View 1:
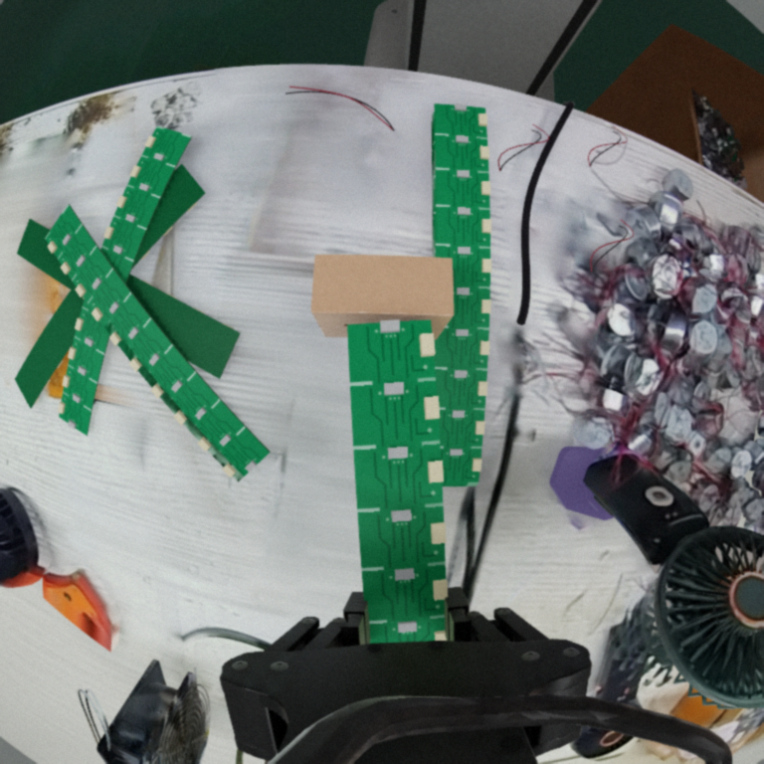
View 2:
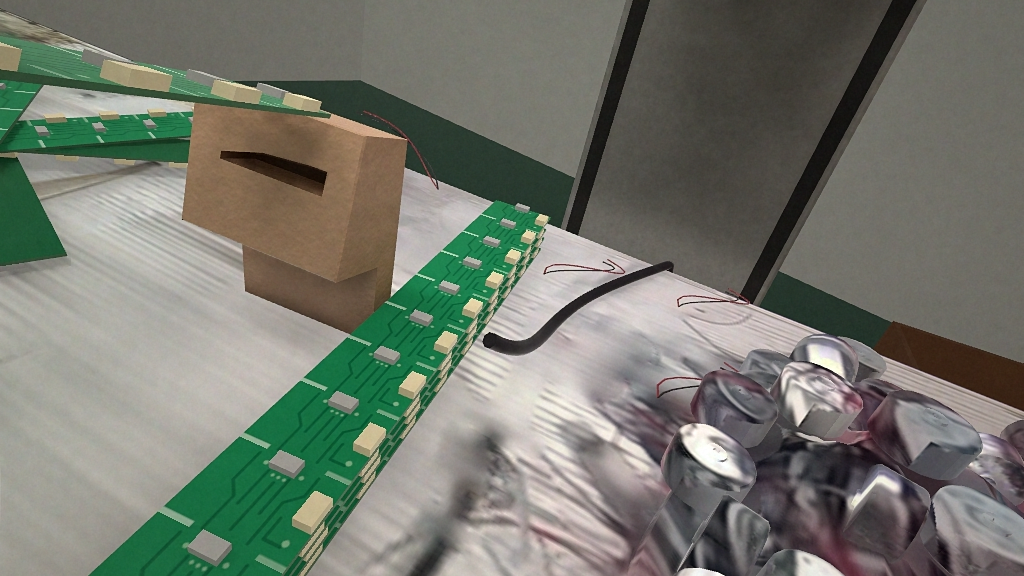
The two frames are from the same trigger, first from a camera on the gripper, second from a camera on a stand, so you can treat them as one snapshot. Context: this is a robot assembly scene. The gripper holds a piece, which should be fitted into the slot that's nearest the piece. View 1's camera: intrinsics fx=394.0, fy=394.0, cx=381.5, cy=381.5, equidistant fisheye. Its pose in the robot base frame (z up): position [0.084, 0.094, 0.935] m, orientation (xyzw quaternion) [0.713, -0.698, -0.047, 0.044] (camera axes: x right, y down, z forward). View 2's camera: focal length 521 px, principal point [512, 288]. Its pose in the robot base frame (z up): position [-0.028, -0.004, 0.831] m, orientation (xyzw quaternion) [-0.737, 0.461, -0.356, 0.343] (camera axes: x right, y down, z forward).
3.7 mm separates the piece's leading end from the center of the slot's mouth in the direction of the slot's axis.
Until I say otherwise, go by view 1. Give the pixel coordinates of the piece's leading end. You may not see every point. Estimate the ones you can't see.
[389, 321]

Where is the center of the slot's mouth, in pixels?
[384, 324]

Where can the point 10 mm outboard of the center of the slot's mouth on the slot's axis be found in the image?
[384, 348]

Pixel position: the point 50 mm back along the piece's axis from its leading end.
[398, 460]

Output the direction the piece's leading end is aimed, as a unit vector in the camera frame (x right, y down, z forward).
[-0.06, -0.99, 0.12]

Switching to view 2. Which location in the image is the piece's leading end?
[277, 94]

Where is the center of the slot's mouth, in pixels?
[272, 164]

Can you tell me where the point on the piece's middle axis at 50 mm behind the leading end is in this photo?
[95, 62]

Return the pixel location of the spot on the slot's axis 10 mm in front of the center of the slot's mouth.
[245, 165]

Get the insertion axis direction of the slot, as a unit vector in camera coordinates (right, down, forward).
[0.26, -0.22, 0.94]

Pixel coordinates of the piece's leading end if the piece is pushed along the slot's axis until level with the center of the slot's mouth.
[287, 96]

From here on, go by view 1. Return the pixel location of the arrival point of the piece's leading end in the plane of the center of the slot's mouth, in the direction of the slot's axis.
[389, 311]

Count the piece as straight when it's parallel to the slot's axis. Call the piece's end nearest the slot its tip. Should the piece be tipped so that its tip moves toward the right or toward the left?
Its tip should move toward the right.

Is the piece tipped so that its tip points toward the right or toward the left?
Its tip points toward the left.

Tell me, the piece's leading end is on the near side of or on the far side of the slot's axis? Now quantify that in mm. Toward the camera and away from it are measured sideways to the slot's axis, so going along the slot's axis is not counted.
Near side, 19 mm

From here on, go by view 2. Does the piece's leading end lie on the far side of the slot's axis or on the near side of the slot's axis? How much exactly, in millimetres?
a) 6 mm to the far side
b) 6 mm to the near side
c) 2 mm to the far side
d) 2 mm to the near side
b

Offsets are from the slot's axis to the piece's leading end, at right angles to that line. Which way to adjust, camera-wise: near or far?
Far.

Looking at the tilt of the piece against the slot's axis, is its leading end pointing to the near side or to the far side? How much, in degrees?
Far side, 4.7°

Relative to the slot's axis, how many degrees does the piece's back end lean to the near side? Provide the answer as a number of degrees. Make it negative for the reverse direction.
4.7
